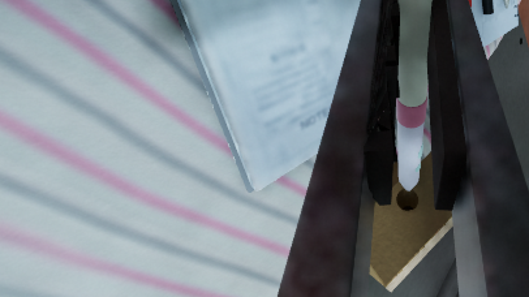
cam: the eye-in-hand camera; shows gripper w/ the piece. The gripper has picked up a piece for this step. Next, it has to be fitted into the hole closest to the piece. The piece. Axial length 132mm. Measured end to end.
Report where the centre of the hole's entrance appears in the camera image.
[407, 199]
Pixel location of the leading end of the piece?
[408, 187]
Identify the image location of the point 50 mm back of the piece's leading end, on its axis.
[410, 134]
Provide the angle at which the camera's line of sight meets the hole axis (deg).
14°
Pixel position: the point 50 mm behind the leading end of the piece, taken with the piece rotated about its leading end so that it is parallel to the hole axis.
[406, 145]
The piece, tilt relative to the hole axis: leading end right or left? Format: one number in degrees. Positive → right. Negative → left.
-2
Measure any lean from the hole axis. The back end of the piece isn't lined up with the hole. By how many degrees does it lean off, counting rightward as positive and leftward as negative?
+2°
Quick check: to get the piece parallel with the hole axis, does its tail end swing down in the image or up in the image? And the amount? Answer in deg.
down, 5°
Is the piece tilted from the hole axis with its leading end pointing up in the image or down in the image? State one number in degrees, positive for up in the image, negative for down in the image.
-5
